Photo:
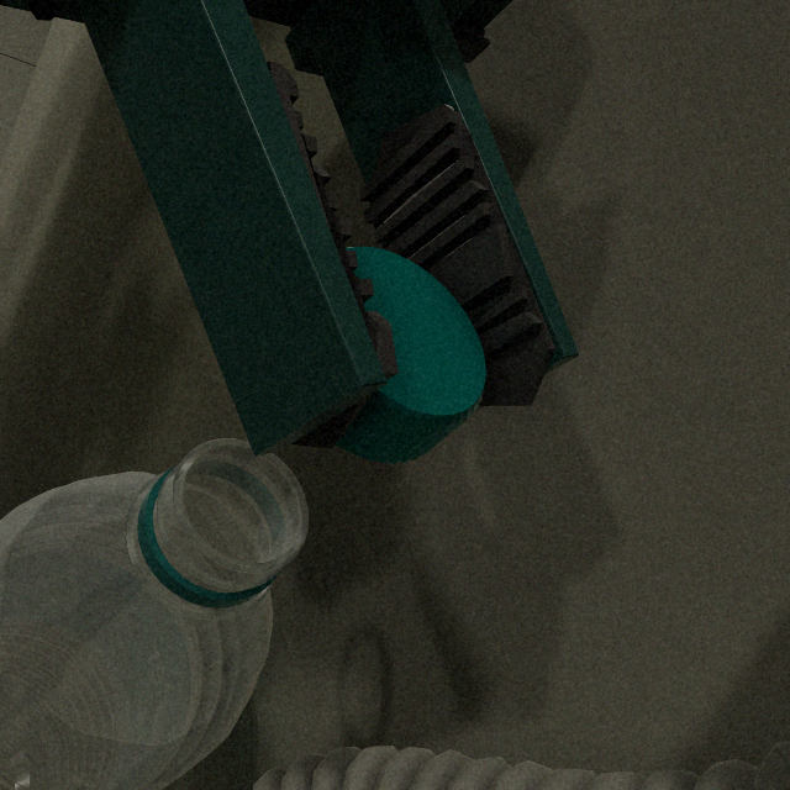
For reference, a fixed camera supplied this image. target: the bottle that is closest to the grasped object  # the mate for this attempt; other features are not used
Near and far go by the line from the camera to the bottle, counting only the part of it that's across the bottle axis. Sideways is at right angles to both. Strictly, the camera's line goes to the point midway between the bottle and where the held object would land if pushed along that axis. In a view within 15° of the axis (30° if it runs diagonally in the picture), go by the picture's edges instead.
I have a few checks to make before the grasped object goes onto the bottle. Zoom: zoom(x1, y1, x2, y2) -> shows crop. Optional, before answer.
zoom(70, 200, 550, 680)
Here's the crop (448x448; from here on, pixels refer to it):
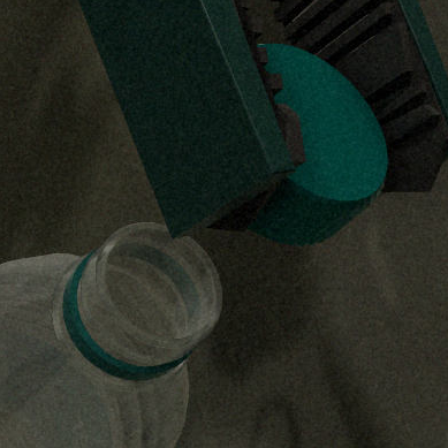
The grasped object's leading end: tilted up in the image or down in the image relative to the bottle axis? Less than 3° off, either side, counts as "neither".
neither
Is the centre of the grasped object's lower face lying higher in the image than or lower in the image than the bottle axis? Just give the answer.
higher
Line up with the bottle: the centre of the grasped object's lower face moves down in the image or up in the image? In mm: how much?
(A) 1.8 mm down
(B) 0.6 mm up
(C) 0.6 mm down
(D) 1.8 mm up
A
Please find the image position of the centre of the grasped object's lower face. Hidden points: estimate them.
(272, 159)
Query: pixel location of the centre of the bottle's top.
(164, 280)
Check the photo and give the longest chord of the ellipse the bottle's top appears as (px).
140 px
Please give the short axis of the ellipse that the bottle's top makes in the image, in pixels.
113 px
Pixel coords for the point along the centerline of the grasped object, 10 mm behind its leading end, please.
(307, 126)
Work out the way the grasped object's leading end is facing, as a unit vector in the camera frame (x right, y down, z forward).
[-0.57, 0.51, 0.64]
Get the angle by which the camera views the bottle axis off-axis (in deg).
38°
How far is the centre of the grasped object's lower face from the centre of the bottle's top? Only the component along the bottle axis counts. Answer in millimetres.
42.3 mm
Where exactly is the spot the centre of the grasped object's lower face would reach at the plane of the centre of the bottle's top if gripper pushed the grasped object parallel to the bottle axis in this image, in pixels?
(158, 273)
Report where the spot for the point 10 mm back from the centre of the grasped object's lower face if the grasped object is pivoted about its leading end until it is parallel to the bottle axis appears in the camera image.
(306, 125)
